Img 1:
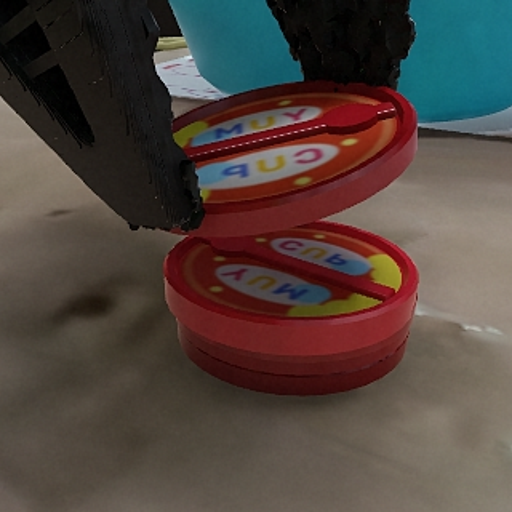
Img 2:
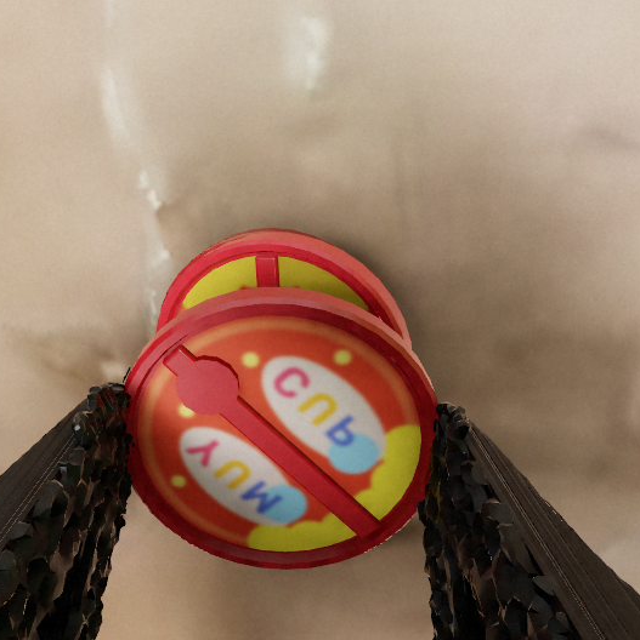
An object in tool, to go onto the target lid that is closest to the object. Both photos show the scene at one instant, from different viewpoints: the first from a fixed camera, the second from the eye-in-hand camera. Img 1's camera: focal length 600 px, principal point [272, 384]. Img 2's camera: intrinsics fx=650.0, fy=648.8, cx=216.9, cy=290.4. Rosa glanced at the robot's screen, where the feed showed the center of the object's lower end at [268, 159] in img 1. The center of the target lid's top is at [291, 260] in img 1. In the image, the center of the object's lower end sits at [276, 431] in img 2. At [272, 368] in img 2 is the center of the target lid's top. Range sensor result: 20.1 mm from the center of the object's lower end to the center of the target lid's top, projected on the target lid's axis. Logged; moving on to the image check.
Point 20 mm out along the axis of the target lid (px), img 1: [297, 155]
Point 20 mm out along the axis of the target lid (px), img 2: [238, 418]
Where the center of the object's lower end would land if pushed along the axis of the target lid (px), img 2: [305, 379]
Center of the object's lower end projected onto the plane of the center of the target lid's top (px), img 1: [265, 268]
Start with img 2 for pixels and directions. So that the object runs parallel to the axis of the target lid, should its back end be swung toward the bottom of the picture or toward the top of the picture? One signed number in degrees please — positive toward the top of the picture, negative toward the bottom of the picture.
+4
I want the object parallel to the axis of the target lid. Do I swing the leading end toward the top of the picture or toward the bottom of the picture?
Down
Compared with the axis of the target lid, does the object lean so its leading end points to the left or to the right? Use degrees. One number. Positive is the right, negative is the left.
-14
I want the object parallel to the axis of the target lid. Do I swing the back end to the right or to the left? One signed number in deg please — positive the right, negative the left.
-14
